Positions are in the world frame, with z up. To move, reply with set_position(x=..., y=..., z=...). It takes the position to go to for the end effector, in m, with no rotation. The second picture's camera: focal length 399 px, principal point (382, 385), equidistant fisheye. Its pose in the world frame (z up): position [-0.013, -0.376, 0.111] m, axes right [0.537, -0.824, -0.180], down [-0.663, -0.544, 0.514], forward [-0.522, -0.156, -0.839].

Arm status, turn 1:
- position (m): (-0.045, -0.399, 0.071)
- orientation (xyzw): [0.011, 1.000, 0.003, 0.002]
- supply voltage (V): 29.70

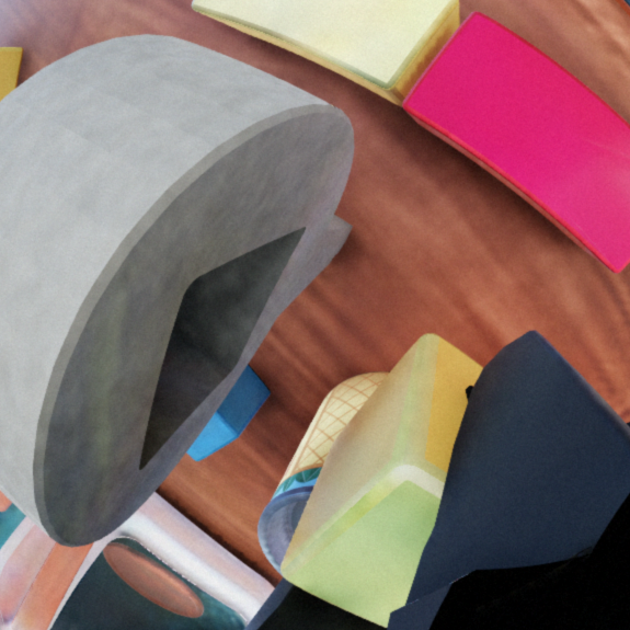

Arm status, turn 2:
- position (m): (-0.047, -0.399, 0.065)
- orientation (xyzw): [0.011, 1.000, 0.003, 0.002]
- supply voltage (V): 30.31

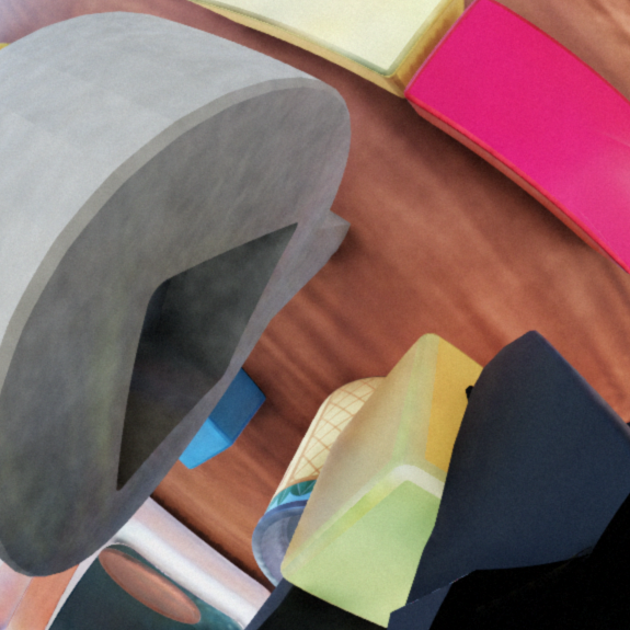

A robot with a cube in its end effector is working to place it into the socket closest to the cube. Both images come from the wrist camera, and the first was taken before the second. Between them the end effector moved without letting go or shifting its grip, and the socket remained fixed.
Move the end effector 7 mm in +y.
set_position(x=-0.047, y=-0.392, z=0.065)

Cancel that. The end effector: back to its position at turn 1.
set_position(x=-0.045, y=-0.399, z=0.071)

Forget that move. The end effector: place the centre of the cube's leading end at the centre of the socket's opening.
set_position(x=-0.048, y=-0.375, z=0.063)
